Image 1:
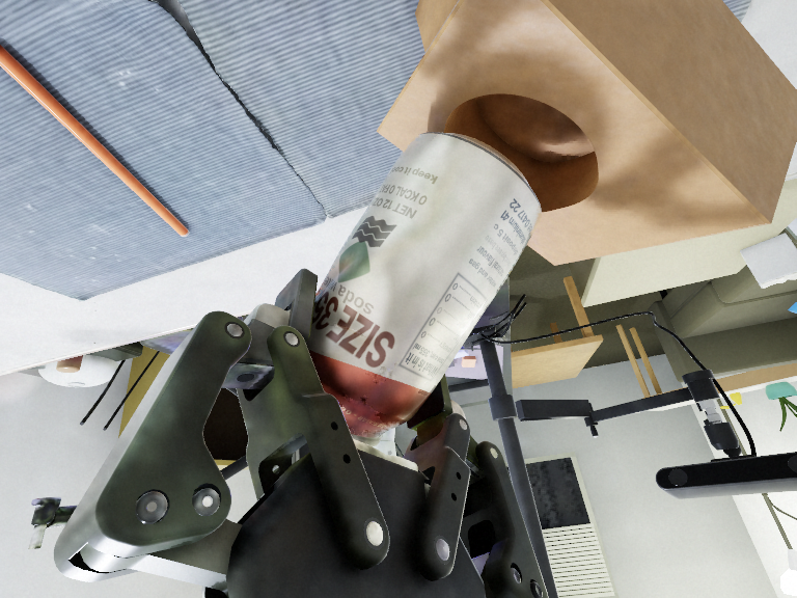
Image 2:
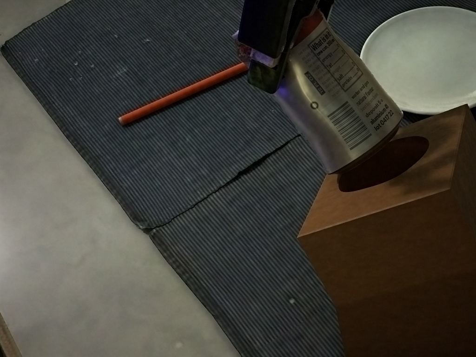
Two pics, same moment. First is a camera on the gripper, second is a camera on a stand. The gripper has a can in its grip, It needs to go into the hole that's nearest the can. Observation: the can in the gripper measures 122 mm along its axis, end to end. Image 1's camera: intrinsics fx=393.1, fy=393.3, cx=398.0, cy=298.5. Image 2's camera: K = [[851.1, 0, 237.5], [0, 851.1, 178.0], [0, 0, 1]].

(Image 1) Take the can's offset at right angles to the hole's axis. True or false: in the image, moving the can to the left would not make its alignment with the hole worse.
False
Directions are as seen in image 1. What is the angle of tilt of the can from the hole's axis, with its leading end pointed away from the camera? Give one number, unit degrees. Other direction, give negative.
-11
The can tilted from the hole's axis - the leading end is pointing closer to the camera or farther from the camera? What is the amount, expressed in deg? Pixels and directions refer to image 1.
11° closer
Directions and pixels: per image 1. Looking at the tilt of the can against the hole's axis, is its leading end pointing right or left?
Right
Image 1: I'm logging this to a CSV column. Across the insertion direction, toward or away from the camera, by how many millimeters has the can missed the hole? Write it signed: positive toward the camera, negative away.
-3.8
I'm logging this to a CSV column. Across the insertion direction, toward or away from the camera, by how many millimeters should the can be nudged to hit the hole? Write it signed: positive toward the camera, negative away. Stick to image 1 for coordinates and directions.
3.8
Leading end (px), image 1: [483, 175]
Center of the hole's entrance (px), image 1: [515, 163]
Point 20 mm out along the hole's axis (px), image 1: [497, 199]
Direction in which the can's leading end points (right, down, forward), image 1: [0.56, -0.83, 0.03]
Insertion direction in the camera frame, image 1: [0.46, -0.86, 0.22]
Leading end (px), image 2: [368, 150]
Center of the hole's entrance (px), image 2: [381, 163]
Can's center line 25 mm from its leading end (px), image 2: [346, 122]
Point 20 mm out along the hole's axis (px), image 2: [369, 139]
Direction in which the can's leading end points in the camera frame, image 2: [0.63, 0.76, 0.15]
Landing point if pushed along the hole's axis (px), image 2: [374, 161]
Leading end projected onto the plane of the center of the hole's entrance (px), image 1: [492, 157]
